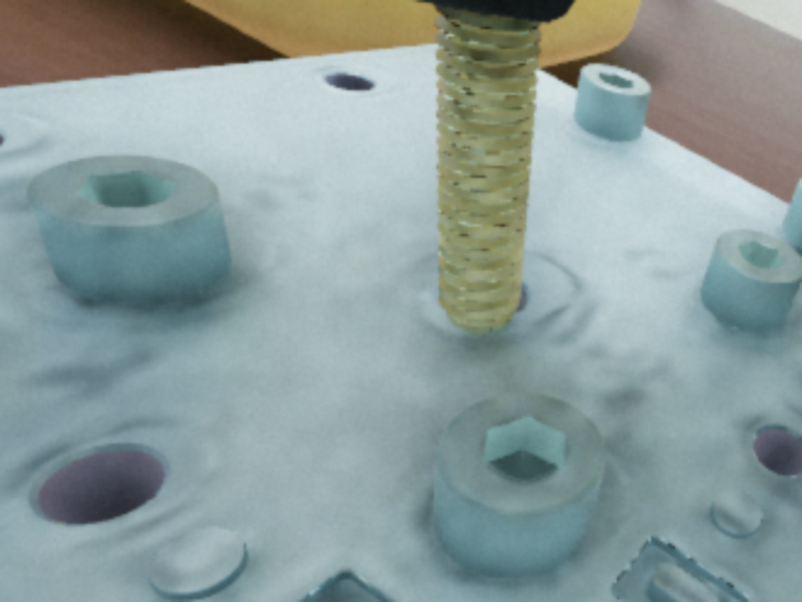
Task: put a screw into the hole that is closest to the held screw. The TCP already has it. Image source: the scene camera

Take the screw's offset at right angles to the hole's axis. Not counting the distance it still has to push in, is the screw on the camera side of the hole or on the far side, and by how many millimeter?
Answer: On the camera side, 6.3 mm.
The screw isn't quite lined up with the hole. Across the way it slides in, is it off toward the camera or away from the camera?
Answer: toward
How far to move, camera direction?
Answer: 6.3 mm away from the camera.
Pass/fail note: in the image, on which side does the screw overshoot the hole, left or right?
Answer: Left
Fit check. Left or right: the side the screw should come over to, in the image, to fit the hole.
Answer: Right
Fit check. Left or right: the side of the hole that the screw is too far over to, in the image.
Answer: Left
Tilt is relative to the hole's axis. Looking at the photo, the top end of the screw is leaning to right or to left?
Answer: left
